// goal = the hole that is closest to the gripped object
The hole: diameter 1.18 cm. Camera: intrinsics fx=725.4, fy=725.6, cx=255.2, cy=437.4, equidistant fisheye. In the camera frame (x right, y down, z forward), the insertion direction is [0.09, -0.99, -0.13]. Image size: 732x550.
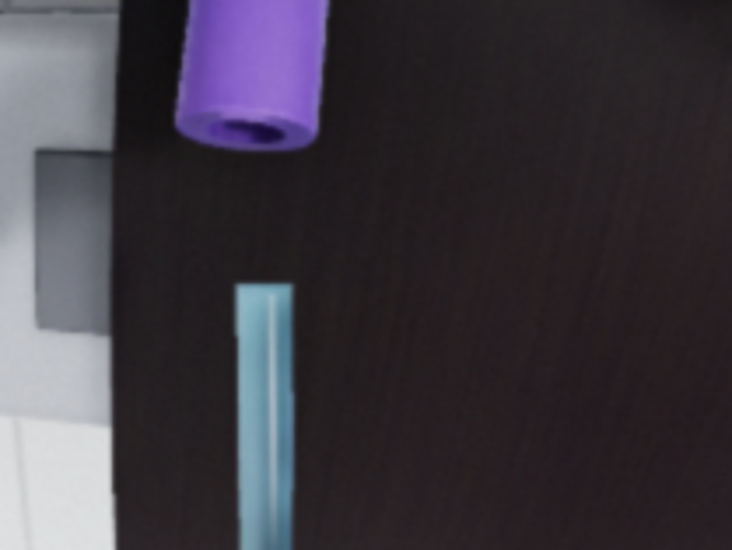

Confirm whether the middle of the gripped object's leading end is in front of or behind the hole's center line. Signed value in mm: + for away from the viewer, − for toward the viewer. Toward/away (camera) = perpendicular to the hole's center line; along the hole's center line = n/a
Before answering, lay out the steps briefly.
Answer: Leading end at x=264, y=285, hole at x=245, y=132
Gap along the axis ≈ 21.9 mm
Pushed straight in, it lands at x=278, y=135
Its miss has a component of 0.0 px away from the viewer
Scale that way ≈ 1.93 px/mm
Offset = 0.0 / 1.93 = 0.0 mm
So: 0.0
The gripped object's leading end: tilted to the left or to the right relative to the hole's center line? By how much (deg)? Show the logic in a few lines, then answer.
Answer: Leading end at x=264, y=285
30 mm back along its center line: x=266, y=492
If it were straight, that would be at x=245, y=495
The difference has a component of 21.2 px to the right
At about 6.9 px/mm, that's 21.2 / 6.9 = 3.1 mm
Its back end leans asin(3.1 / 30) = 6° that way, so its leading end points to the left
So: 6 degrees left
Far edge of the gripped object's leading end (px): x=263, y=285
